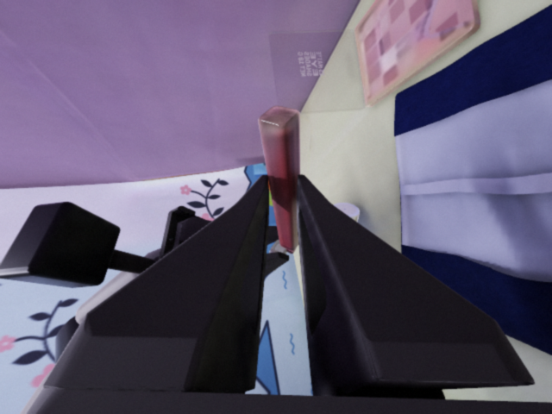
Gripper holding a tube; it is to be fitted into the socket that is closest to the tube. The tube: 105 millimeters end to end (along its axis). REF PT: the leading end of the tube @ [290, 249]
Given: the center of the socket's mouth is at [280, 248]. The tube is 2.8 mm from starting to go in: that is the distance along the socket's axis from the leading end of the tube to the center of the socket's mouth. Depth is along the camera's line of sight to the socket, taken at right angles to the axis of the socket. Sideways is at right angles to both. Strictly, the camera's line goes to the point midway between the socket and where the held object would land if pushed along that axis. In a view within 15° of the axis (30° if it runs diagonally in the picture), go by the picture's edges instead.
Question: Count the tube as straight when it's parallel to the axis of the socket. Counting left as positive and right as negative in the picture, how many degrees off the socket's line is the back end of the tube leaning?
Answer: 16°
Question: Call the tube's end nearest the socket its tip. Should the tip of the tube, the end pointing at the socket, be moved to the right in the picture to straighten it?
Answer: No
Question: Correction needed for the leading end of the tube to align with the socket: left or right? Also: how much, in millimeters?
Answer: Left, 8 mm
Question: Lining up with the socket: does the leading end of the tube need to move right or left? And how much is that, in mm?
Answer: Left, 8 mm
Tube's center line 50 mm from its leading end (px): [287, 209]
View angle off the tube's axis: 26 degrees
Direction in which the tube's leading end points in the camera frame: [0.10, 0.62, 0.78]
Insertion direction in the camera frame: [-0.14, 0.52, 0.84]
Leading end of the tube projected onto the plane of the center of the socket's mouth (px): [290, 250]
